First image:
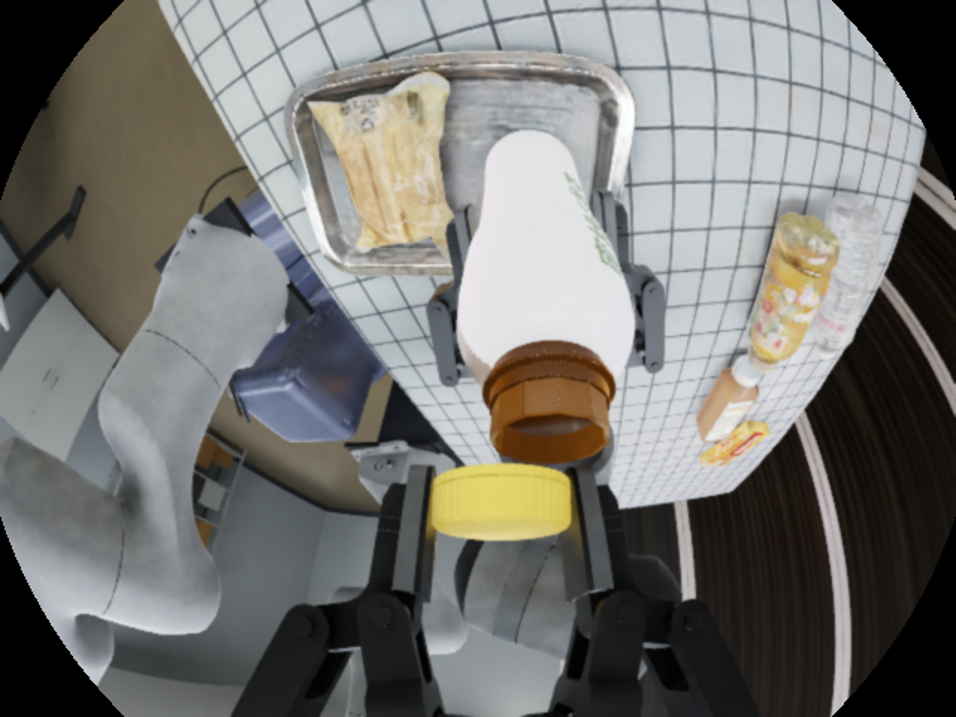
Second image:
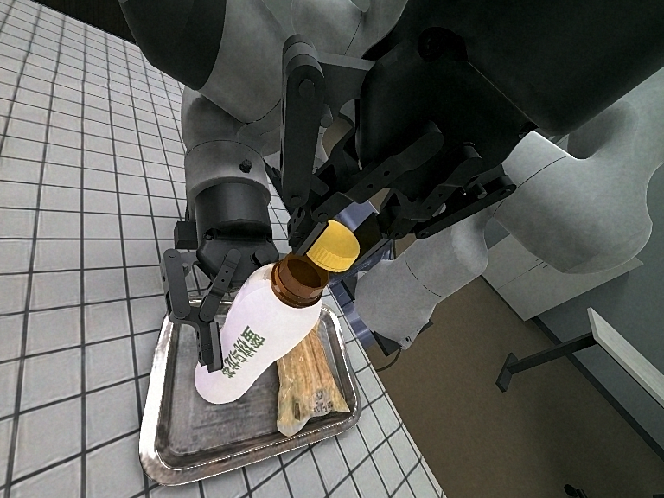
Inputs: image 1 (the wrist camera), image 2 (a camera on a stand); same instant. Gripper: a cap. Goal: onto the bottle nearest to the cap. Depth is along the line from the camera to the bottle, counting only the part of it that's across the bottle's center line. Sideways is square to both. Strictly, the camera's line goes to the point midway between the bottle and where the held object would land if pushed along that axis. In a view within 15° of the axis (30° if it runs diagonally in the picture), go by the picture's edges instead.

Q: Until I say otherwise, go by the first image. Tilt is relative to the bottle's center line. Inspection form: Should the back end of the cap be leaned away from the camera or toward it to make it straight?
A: The back end should be leaned 2° toward the camera.

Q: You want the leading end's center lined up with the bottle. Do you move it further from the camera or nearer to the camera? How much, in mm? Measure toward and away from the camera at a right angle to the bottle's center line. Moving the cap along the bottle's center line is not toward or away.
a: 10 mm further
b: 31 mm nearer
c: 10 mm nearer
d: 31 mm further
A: c

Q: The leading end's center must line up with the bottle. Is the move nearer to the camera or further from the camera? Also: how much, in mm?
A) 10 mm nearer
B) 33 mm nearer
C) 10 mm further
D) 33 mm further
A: A

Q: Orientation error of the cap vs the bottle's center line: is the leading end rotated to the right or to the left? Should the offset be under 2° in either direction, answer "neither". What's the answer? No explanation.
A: left

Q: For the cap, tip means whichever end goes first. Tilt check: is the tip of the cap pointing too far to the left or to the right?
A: left

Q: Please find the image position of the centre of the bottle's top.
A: x=550, y=442

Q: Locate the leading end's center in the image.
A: x=501, y=486

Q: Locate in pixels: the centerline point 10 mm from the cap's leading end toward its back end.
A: x=501, y=519

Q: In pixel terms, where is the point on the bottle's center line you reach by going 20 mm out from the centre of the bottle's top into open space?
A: x=551, y=511

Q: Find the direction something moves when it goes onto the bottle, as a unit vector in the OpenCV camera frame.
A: [0.09, -0.77, 0.63]

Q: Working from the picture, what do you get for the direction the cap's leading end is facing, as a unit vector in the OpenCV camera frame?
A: [0.03, -0.79, 0.61]

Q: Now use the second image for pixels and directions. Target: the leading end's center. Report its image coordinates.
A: x=327, y=250

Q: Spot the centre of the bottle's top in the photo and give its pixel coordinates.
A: x=308, y=268

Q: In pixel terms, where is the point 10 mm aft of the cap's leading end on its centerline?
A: x=334, y=240

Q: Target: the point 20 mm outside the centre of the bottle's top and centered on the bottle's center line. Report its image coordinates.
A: x=323, y=249

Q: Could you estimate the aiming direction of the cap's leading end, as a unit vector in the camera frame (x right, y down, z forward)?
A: [-0.47, 0.66, 0.59]

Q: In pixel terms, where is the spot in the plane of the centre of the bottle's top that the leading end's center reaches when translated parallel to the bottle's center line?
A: x=320, y=258

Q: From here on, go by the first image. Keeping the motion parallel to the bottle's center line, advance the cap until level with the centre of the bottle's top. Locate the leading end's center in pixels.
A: x=503, y=455

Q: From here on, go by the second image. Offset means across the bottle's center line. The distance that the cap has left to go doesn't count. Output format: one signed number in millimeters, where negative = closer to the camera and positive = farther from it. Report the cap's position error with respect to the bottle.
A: 17

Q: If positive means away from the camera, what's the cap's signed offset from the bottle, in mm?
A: +17 mm
